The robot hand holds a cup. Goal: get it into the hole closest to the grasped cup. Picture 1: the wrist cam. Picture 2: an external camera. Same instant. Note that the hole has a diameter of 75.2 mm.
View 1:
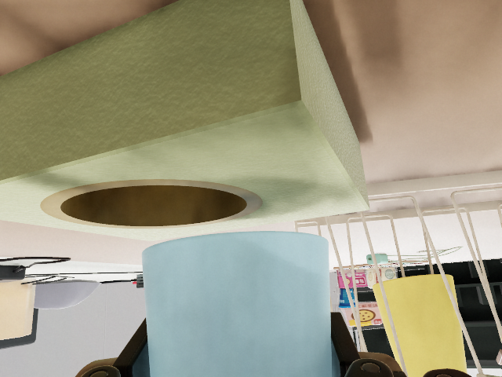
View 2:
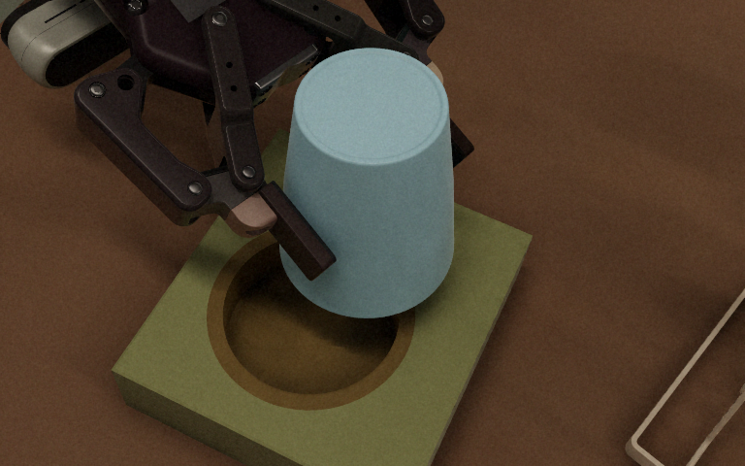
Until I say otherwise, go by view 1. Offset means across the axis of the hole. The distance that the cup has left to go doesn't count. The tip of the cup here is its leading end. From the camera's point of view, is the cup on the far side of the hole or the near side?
The near side
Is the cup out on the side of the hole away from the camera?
No
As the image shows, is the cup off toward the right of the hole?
Yes
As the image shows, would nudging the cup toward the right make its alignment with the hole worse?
Yes
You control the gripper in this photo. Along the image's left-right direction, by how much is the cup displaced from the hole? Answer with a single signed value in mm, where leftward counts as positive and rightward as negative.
-31.1 mm
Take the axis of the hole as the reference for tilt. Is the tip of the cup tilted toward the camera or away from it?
away
